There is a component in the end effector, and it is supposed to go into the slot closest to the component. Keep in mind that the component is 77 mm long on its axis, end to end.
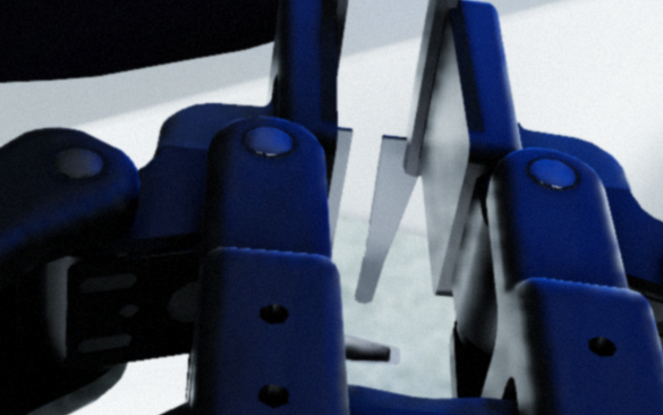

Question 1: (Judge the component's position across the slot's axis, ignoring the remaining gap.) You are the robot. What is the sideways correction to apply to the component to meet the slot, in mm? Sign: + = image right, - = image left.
+1.6 mm

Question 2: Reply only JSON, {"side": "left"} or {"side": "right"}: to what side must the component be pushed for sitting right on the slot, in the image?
{"side": "right"}

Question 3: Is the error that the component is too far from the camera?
No

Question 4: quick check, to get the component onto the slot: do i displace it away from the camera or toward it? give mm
away from the camera, 1.7 mm

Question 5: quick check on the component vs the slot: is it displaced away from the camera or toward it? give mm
toward the camera, 1.7 mm

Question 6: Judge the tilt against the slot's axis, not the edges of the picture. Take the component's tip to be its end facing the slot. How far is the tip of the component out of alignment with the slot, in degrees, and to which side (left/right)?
7 degrees, right

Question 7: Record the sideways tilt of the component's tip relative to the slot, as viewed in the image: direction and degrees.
Right, 7°

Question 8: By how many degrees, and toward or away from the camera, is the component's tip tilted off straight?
3 degrees, toward the camera.

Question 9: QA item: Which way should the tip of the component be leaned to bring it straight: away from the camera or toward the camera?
The tip should be leaned 3° away from the camera.
